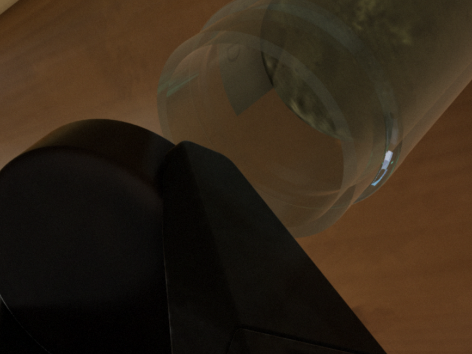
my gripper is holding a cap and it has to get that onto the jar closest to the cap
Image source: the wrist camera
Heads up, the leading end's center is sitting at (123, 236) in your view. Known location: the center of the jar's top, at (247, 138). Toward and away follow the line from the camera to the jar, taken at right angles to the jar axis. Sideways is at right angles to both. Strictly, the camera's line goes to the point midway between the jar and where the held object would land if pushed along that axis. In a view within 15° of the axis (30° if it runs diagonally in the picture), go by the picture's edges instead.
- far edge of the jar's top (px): (191, 185)
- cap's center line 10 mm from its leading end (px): (94, 268)
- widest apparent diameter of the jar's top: 236 px
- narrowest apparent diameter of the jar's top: 165 px
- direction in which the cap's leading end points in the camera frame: [0.46, -0.35, 0.82]
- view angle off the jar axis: 45.3 degrees
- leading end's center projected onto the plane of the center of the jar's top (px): (182, 187)
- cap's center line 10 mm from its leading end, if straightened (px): (83, 270)
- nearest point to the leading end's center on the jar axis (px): (185, 190)
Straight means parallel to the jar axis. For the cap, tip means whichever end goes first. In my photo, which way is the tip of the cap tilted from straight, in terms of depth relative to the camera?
Away from the camera
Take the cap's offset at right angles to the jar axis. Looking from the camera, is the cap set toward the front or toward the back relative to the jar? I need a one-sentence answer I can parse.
It is set toward the back.
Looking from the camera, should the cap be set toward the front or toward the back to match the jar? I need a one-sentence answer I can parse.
It should be set toward the front.
